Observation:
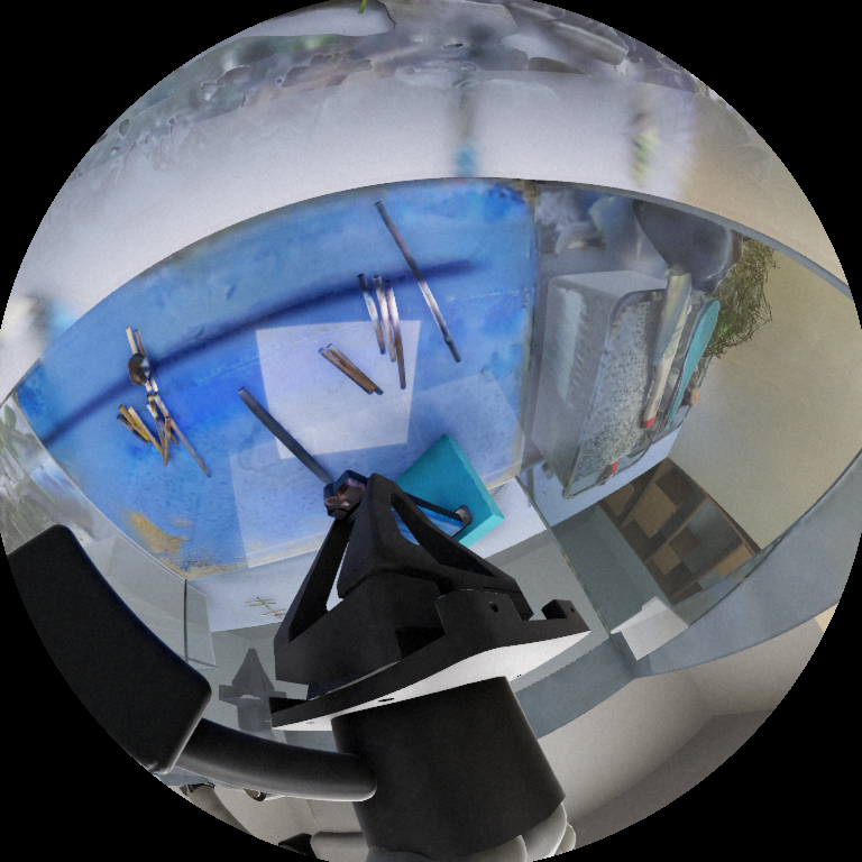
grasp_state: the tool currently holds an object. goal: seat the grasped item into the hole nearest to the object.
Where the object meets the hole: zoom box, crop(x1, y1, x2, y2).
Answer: crop(290, 430, 480, 620)
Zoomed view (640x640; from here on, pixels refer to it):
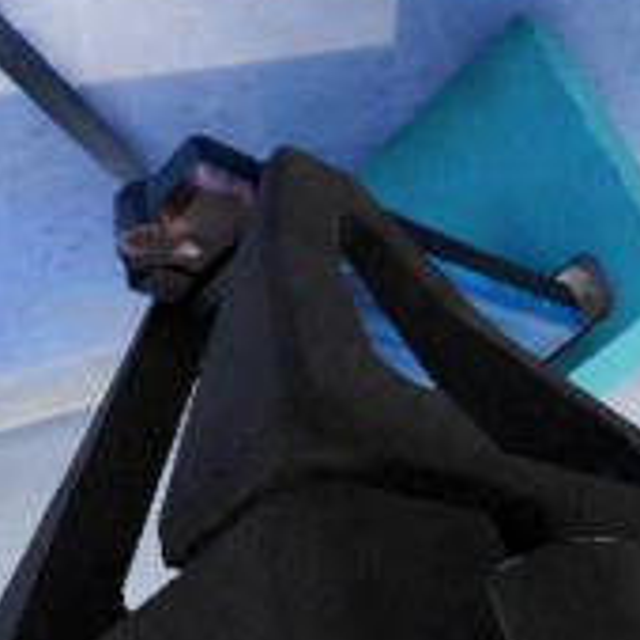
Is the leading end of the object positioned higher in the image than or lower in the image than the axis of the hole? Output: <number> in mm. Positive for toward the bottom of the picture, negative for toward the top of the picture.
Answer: +3
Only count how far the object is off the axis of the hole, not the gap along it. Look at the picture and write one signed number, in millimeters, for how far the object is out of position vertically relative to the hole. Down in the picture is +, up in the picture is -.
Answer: +3 mm
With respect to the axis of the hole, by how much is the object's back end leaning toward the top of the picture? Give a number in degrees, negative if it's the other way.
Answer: +2
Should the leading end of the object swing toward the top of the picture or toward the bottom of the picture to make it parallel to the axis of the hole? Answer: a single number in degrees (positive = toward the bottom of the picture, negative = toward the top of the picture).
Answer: -2
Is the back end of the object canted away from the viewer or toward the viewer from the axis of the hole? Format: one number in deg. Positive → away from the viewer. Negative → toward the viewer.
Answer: +3
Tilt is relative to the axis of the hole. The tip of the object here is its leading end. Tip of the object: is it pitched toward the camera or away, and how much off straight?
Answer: Toward, 3°
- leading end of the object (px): (532, 345)
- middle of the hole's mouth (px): (538, 328)
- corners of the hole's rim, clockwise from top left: (475, 345), (580, 259), (606, 309), (496, 394)
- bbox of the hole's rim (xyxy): [475, 259, 606, 394]
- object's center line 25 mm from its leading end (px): (440, 315)
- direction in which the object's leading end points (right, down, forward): [0.67, 0.43, 0.61]
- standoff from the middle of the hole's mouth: 1 mm
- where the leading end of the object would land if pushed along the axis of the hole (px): (534, 345)
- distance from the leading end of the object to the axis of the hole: 3 mm
